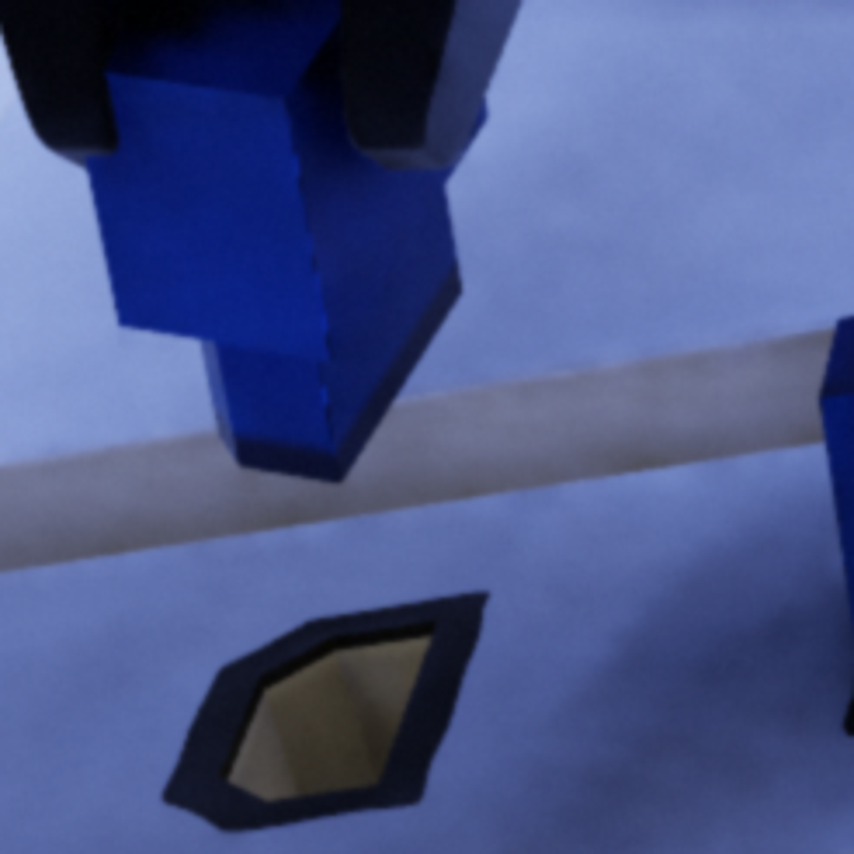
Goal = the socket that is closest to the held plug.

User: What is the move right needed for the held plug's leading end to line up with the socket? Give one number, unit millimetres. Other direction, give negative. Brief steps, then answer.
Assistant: Leading end at (335, 374), socket at (329, 710)
Gap along the axis ≈ 20.4 mm
Pushed straight in, it lands at (434, 701)
Its miss has a component of 102.5 px right
Scale that way ≈ 18.06 px/mm
Offset = 102.5 / 18.06 = 5.7 mm
Answer: -5.7
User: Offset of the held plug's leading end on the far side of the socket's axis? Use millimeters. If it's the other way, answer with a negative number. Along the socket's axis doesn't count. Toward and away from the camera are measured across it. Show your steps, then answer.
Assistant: Leading end at (335, 374), socket at (329, 710)
Gap along the axis ≈ 20.4 mm
Pushed straight in, it lands at (434, 701)
Its miss has a component of 21.9 px closer to the camera
Scale that way ≈ 7.99 px/mm
Offset = 21.9 / 7.99 = 2.7 mm
Answer: -2.7
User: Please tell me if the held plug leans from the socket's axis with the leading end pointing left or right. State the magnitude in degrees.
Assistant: Left, 5°
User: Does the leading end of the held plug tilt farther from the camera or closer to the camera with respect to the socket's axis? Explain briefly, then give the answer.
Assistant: If it were straight, the held plug would be seen about 67° from end-on
It's seen about 52° from end-on
Its upper end leans 67 - 52 = 15° closer to the camera, so its leading end points farther from the camera
Answer: Farther
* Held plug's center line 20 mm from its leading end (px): (280, 68)
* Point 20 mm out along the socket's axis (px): (230, 392)
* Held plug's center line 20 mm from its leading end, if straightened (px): (232, 31)
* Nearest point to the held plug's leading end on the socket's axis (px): (228, 386)
